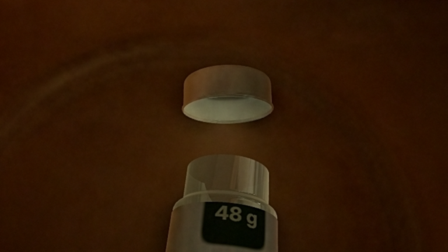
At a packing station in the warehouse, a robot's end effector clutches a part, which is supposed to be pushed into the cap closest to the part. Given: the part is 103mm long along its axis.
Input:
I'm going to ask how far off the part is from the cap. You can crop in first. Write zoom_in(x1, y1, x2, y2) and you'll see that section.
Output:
zoom_in(90, 2, 340, 252)
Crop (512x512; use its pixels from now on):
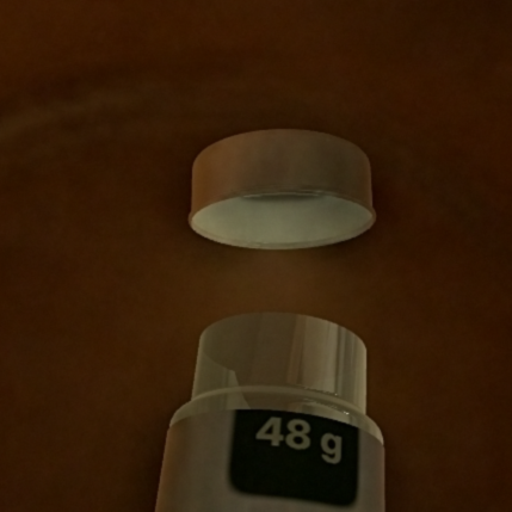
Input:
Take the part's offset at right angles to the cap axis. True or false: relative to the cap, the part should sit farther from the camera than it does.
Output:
False
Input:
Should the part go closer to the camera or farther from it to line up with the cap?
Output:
Closer
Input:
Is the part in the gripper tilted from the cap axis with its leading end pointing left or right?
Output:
Right
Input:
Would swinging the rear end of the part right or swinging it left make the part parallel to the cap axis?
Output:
Right
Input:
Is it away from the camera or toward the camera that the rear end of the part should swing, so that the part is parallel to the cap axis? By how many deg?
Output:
Away, 16°
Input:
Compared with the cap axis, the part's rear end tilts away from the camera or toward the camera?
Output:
Toward
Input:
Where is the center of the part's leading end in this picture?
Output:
(282, 350)
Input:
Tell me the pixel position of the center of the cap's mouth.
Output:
(282, 223)
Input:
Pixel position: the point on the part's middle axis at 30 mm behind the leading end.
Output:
(271, 492)
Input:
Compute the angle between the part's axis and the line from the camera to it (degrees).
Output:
66°
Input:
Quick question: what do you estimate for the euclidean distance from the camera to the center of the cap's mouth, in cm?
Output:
15.8 cm
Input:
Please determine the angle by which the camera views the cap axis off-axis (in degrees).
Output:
72°
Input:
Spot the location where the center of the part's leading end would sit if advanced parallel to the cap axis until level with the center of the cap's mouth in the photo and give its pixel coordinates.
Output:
(280, 231)
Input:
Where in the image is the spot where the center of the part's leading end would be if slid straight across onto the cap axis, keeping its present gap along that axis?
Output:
(284, 346)
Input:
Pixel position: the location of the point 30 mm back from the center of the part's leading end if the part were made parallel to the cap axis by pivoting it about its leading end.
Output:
(285, 496)
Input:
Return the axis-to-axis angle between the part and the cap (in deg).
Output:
17°
